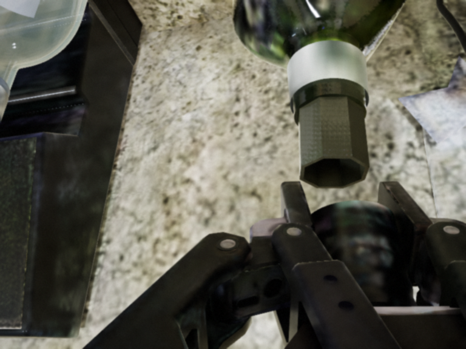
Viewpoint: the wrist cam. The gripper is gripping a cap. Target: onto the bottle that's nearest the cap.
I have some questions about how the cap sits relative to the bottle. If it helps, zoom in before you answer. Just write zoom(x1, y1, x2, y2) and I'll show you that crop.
zoom(236, 110, 466, 340)
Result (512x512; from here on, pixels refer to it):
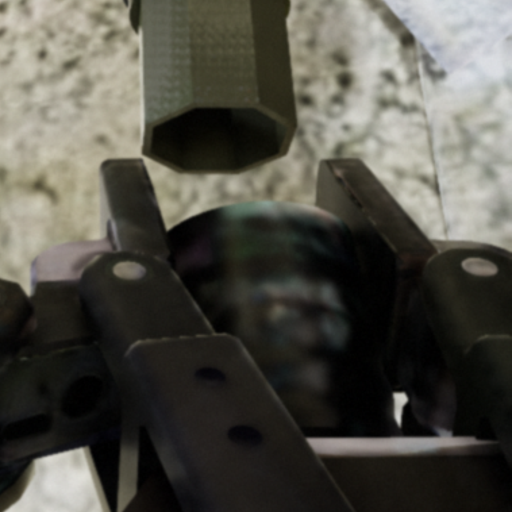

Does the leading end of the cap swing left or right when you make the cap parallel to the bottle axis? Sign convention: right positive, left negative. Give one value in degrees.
4.8

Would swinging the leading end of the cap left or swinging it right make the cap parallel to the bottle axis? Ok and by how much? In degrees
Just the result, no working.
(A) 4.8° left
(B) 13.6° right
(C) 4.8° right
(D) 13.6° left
C

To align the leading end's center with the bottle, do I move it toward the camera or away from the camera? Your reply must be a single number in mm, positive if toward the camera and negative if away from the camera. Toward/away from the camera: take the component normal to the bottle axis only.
1

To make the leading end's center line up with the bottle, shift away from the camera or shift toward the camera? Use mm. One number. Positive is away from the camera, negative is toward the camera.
-1

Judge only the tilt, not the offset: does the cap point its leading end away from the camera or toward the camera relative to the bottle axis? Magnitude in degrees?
Away, 8.0°

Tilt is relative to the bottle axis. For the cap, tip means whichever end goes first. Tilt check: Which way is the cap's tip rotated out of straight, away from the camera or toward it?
The tip is rotated 8.0° away from the camera.

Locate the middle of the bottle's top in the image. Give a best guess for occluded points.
(217, 140)

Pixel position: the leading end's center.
(249, 256)

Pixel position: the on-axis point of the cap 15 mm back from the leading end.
(265, 346)

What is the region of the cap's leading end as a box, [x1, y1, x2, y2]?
[148, 200, 353, 305]

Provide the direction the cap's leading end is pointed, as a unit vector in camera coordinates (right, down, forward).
[0.00, -0.79, 0.61]

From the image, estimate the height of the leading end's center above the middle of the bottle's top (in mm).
20 mm

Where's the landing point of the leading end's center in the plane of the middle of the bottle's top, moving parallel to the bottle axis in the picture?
(240, 143)

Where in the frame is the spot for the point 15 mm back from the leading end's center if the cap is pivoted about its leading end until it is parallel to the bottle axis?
(256, 352)
